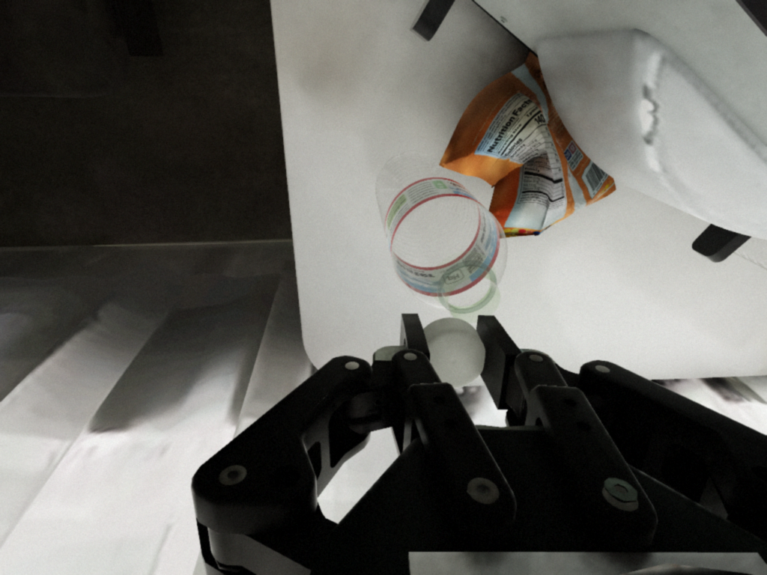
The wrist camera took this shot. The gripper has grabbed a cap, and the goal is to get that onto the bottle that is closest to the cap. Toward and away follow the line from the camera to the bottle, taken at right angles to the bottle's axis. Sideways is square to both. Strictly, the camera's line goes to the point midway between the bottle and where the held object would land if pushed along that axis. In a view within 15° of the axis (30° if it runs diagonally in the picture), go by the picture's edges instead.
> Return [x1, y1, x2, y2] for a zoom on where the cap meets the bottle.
[330, 240, 520, 430]
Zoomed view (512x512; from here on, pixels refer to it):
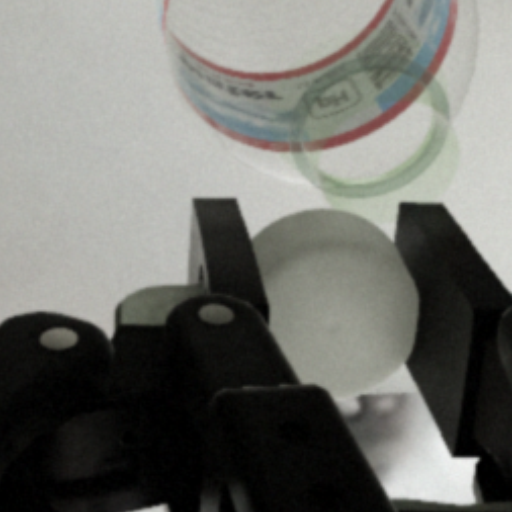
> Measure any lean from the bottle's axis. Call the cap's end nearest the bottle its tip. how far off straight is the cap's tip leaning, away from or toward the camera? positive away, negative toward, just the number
+11.3°
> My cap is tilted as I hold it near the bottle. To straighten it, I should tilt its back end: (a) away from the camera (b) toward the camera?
a
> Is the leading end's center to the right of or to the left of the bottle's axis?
Left
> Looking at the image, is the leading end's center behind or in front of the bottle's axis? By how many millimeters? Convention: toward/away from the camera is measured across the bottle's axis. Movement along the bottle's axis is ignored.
4.2 mm behind
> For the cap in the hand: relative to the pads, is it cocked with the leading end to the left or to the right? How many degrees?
0.3 deg left
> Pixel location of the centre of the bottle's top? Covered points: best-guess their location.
x=370, y=131
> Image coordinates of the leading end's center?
x=317, y=290
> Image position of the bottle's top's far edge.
x=395, y=191
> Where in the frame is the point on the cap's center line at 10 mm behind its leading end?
x=329, y=322
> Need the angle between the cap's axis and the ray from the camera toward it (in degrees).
29.7
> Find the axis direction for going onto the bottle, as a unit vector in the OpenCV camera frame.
[-0.08, -0.50, 0.86]
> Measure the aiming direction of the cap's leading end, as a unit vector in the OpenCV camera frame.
[-0.03, -0.33, 0.94]
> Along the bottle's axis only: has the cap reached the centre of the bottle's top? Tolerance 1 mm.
No
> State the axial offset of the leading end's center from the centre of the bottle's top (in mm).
28.2
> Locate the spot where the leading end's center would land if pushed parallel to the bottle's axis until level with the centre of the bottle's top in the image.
x=281, y=190
